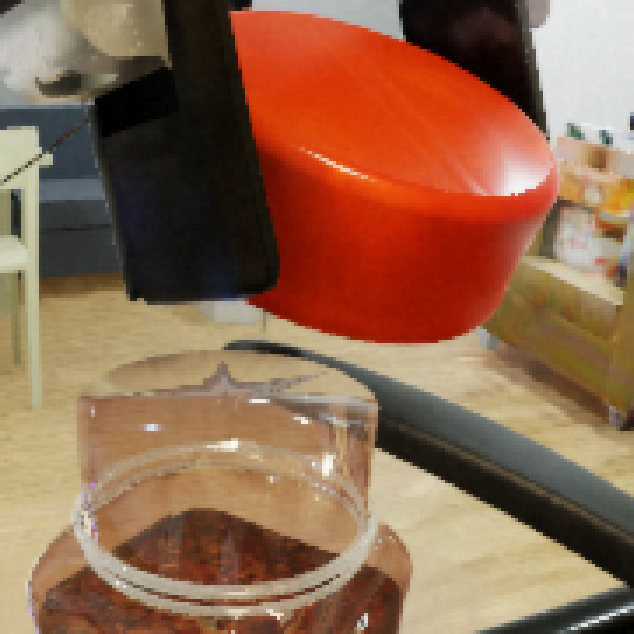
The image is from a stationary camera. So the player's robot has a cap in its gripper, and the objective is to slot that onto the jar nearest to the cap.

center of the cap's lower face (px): [328, 217]
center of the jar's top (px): [228, 397]
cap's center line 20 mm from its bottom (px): [377, 100]
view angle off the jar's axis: 68°
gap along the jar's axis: 32.4 mm
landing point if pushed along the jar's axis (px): [309, 419]
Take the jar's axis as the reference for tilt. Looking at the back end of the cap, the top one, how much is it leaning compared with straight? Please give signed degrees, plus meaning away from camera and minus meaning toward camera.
-20°
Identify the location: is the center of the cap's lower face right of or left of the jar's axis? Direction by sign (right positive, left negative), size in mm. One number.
13.3
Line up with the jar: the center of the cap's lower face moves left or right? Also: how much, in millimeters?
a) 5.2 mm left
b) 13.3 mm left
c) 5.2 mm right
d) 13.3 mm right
b
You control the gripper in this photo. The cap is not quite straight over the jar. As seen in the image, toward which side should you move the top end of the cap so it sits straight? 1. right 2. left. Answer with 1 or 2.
2
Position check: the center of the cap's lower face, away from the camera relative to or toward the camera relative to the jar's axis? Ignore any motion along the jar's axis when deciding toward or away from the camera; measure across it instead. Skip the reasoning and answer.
toward
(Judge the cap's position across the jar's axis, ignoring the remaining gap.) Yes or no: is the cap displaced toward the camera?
Yes
